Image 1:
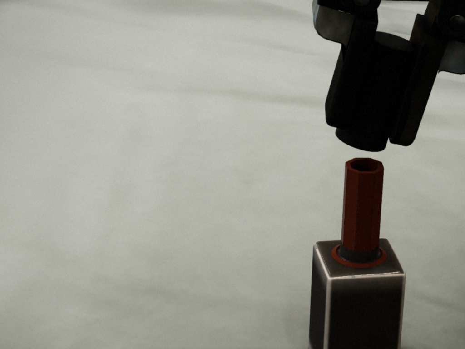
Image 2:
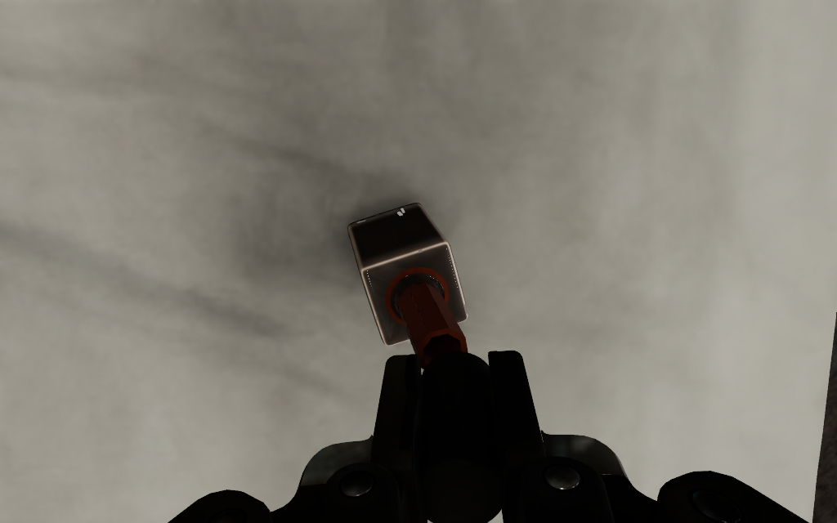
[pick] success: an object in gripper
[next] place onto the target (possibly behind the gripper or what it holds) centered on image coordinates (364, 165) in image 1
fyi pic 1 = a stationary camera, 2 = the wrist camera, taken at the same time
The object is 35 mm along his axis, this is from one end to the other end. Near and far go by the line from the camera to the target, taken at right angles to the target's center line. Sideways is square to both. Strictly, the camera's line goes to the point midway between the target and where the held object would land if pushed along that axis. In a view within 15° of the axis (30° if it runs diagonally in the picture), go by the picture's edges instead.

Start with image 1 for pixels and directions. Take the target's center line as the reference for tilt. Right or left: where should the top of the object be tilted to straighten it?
left
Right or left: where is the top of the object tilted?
right
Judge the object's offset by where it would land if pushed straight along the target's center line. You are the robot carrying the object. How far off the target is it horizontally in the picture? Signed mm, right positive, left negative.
-1.9 mm
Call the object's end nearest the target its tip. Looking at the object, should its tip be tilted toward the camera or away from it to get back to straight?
away
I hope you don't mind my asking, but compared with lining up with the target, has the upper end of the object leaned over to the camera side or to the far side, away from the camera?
Far side
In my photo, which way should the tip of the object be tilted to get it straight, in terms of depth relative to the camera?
Away from the camera
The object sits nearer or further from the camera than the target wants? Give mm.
Further, 4.4 mm.
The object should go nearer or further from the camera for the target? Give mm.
Nearer, 4.4 mm.
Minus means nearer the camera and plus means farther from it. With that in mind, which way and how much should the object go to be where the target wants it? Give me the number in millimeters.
-4.4 mm
